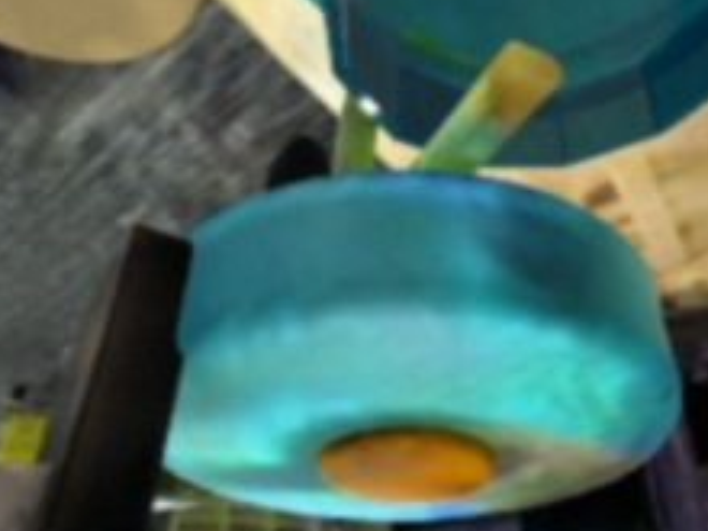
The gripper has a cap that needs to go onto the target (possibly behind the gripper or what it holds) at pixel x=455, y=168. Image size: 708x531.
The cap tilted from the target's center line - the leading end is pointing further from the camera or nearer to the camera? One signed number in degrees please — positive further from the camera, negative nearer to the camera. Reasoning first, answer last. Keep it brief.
If it were straight, the cap would be seen about 68° from end-on
It's seen about 59° from end-on
Its back end leans 68 - 59 = 9° nearer to the camera, so its leading end points further from the camera
So: 9

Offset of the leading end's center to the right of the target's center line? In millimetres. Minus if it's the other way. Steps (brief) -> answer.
Leading end at [406, 337], target at [455, 168]
Gap along the axis ≈ 28.6 mm
Pushed straight on, it lands at [401, 175]
Its miss has a component of 54.5 px to the left
Scale that way ≈ 6.19 px/mm
Offset = 54.5 / 6.19 = 8.8 mm
So: -8.8

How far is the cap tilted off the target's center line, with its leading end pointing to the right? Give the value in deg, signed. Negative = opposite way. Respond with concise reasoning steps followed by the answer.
Leading end at [406, 337]
20 mm back along its center line: [408, 474]
If it were straight, that would be at [410, 480]
The difference has a component of 0.3 px to the left
At about 7.8 px/mm, that's 0.3 / 7.8 = 0.0 mm
Its back end leans asin(0.0 / 20) = 0° that way
So: 0
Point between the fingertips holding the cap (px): [394, 333]
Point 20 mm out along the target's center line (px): [463, 278]
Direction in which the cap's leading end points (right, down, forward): [-0.03, -0.83, 0.56]
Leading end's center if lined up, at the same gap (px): [467, 332]
